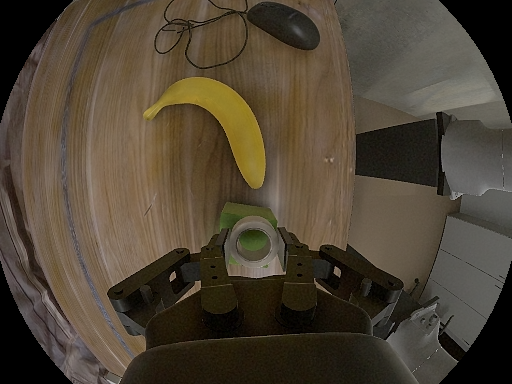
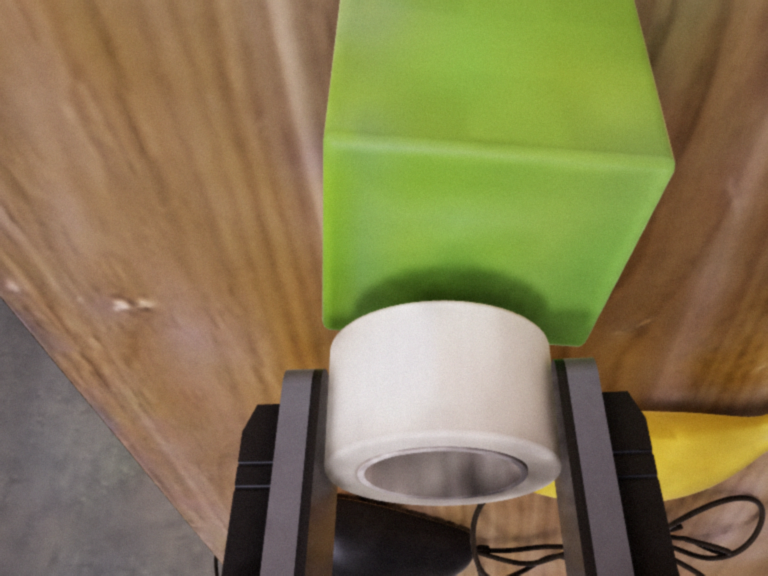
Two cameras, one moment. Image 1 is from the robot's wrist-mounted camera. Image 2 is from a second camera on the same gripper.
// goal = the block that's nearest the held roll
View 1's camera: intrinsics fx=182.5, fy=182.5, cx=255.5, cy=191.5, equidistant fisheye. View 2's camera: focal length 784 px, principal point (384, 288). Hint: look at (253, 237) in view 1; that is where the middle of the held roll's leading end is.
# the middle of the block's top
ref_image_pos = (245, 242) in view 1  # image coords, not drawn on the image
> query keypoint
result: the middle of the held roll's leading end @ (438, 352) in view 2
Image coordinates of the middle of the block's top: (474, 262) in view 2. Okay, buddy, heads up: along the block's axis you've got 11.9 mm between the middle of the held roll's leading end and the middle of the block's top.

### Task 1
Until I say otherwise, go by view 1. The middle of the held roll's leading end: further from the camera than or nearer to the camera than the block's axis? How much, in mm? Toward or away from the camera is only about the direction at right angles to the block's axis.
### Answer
11 mm nearer
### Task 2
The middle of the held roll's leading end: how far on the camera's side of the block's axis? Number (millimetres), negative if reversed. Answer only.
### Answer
11
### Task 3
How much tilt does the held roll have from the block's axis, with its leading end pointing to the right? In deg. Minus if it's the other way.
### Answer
1
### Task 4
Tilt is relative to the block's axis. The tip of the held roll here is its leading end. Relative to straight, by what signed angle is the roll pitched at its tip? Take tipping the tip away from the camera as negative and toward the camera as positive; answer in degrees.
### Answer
-6°
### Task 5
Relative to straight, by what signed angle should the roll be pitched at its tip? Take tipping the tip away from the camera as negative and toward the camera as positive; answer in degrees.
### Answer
+6°
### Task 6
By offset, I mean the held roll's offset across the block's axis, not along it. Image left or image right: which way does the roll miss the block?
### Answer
Image right
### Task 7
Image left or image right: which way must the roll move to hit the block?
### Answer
Image left
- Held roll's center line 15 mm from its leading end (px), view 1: (253, 242)
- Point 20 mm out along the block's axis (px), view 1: (245, 252)
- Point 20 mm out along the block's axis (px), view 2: (478, 358)
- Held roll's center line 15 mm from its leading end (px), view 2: (440, 430)
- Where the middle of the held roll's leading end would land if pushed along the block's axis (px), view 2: (438, 299)
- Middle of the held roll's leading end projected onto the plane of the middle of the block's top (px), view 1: (252, 232)
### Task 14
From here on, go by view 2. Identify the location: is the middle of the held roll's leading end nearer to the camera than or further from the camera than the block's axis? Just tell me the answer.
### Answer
Further
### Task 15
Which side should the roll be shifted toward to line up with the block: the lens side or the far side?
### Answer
the lens side
